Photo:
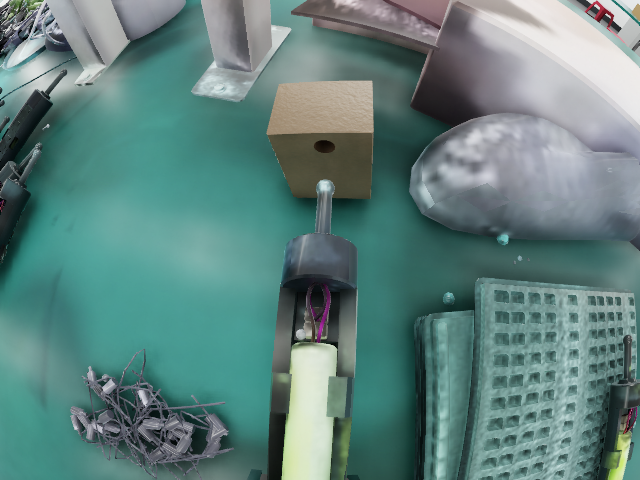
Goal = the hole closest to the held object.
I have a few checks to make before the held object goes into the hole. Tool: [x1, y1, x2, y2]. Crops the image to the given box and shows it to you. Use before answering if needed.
[250, 90, 410, 250]
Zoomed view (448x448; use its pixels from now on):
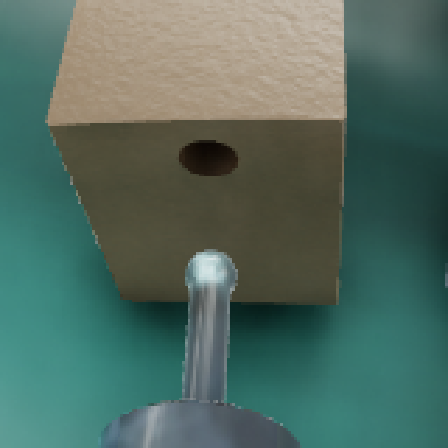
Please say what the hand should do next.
Swing the held object's rear end 9° away from the camera, pivoting on its leading end. Move the held object 2.0 mm left and 4.3 mm towards the camera. Then slide it straight in.
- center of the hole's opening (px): [208, 159]
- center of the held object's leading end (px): [212, 256]
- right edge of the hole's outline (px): [239, 162]
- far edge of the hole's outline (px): [207, 176]
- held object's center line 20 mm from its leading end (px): [205, 368]
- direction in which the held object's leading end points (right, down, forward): [0.06, -0.87, 0.48]
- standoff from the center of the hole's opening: 15.2 mm
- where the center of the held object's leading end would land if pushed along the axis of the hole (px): [219, 176]
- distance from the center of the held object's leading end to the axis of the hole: 4.8 mm
